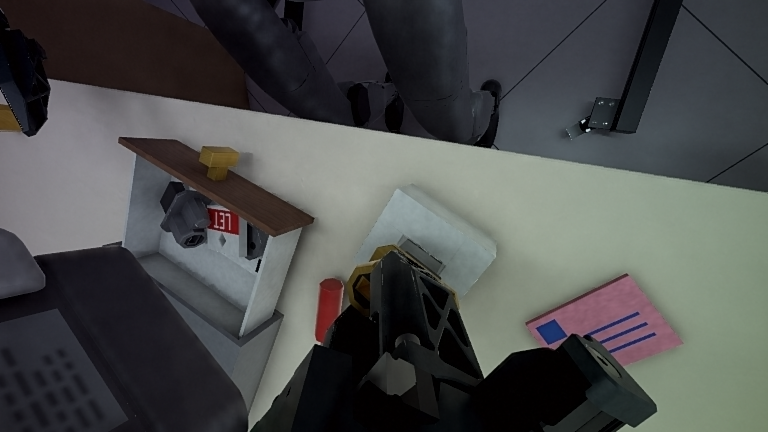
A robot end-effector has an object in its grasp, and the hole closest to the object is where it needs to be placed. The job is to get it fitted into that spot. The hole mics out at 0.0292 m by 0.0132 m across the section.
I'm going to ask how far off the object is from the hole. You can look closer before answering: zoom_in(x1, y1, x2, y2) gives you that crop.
zoom_in(330, 210, 510, 390)
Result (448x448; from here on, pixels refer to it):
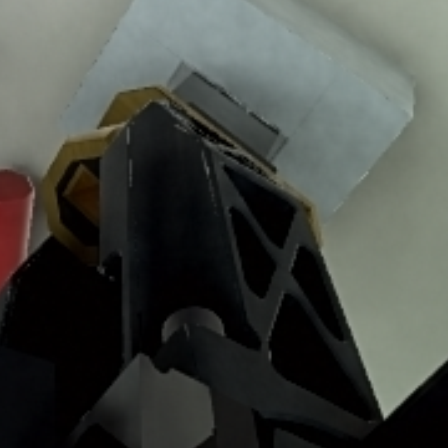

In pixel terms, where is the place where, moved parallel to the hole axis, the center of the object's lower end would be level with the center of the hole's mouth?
(229, 142)

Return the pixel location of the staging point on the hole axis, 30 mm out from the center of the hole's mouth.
(181, 168)

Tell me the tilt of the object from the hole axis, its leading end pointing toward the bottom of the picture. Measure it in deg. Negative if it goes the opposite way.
10.4

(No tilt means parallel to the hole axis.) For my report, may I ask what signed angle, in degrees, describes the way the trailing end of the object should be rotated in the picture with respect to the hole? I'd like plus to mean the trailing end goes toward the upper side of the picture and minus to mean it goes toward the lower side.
-10.4°

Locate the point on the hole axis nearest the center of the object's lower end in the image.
(212, 129)

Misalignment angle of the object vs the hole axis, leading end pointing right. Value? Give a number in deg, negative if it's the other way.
8.4

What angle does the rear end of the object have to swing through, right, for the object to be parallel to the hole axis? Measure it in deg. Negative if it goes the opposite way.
8.4

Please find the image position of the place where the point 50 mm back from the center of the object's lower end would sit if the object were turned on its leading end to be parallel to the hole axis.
(152, 253)

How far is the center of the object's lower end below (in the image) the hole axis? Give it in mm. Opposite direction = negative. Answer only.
4.8

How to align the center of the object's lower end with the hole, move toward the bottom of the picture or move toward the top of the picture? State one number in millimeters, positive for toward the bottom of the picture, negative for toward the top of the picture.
-4.8

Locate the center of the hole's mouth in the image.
(218, 121)

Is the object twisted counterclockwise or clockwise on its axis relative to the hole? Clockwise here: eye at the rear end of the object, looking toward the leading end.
Counterclockwise

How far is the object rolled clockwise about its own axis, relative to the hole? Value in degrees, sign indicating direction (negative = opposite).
-3.1
